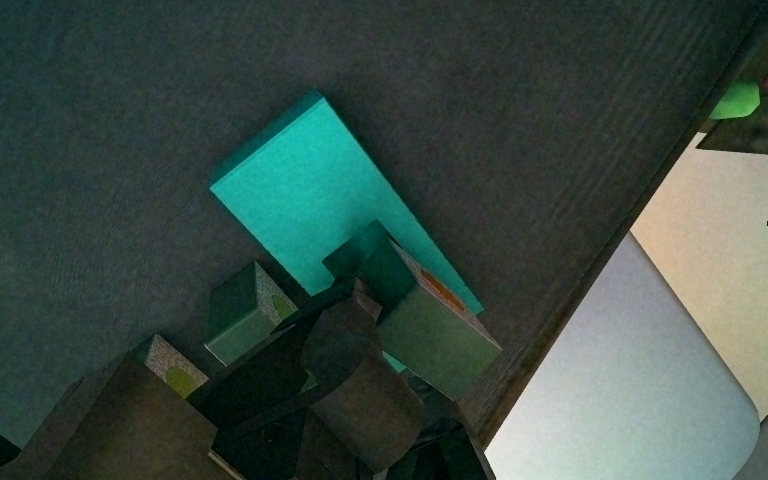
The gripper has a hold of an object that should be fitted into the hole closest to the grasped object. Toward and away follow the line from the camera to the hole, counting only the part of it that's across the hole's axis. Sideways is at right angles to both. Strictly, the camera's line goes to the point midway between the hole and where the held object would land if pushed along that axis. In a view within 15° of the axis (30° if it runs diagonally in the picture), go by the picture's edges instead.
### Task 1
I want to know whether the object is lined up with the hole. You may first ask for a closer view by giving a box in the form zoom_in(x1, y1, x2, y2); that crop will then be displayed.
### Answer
zoom_in(280, 110, 550, 380)
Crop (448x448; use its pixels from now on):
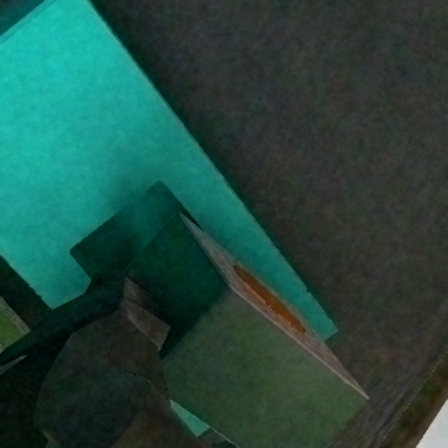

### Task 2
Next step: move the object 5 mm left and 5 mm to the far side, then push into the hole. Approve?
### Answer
Not yet. That move goes the wrong way. Twist the object 11 deg clockwise, as seen from its back end. Shift the object 5 mm left and 5 mm to the near side. Then slide it straight in.

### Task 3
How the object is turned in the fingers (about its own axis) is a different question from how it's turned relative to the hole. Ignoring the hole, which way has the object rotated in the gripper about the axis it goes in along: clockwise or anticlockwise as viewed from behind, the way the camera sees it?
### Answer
anticlockwise

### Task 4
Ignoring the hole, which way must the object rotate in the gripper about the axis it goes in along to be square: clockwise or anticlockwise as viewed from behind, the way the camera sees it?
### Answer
clockwise

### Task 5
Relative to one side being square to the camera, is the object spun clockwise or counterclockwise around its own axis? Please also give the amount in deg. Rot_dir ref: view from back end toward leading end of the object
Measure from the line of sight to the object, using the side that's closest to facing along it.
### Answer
18 deg counterclockwise
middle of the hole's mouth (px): [170, 282]
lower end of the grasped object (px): [205, 298]
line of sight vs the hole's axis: 28 deg
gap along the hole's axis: 4 mm
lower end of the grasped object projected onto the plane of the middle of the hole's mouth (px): [201, 290]
